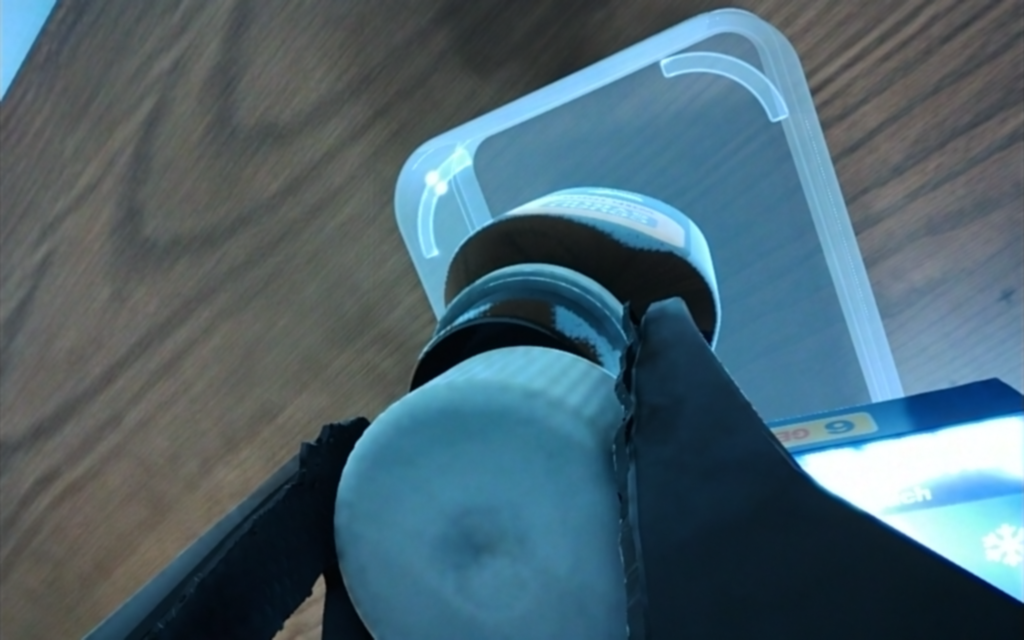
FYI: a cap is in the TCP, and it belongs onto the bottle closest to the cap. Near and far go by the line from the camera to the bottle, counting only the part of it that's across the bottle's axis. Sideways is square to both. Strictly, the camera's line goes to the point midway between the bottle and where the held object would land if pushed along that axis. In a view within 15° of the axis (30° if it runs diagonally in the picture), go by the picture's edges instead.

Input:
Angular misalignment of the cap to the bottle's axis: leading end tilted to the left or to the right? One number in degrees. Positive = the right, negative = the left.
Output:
5

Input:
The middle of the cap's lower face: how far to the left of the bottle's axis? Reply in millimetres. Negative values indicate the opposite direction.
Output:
-6.1

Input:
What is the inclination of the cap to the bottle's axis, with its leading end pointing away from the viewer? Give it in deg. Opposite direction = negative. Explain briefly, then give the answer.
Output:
If it were straight, the cap would be seen about 33° from end-on
It's seen about 27° from end-on
Its tail end leans 33 - 27 = 6° toward the viewer, so its leading end points away from the viewer
Final answer: 6

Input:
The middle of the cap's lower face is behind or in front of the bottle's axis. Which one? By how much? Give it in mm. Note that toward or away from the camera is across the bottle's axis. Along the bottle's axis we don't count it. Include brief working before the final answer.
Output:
Leading end at (532, 488), bottle at (504, 422)
Gap along the axis ≈ 6.9 mm
Pushed straight on, it lands at (546, 457)
Its miss has a component of 11.2 px away from the viewer
Scale that way ≈ 7.66 px/mm
Offset = 11.2 / 7.66 = 1.5 mm
Final answer: 1.5 mm behind

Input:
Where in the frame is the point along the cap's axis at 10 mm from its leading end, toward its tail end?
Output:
(504, 529)

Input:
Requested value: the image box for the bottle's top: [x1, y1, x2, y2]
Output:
[403, 317, 614, 518]

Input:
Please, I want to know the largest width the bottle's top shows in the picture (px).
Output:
219

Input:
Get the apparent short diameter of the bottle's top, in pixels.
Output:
191

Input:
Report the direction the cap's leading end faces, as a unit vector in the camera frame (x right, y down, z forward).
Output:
[0.29, -0.13, 0.95]

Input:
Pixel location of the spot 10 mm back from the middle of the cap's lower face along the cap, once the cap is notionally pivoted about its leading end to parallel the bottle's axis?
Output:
(508, 544)

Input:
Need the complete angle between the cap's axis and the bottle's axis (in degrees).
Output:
8
